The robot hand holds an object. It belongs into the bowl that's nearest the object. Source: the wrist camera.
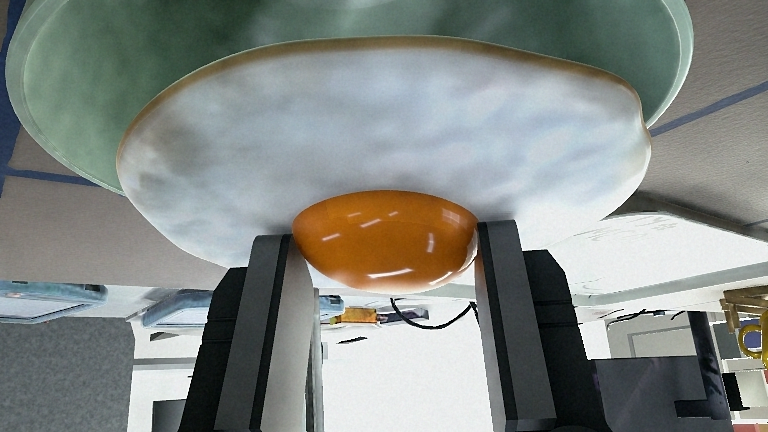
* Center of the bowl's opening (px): (361,141)
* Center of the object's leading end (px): (389,192)
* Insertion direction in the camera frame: [-0.07, -0.95, 0.30]
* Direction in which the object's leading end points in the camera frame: [-0.04, -0.92, 0.40]
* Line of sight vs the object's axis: 64.4 degrees
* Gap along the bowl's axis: 11 mm
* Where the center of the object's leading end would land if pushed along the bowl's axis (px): (385,139)
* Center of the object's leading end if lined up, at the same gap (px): (364,193)
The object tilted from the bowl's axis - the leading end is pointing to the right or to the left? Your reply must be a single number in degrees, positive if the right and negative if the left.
1.8
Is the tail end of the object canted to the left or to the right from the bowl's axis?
Left
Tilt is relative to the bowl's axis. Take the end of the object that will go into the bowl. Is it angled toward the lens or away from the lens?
Away from the lens
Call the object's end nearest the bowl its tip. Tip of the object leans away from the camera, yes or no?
Yes
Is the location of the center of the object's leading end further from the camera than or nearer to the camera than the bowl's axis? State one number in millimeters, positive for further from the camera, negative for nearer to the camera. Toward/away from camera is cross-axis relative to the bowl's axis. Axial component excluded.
0
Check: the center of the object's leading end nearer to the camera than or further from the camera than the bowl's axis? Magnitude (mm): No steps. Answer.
0 mm
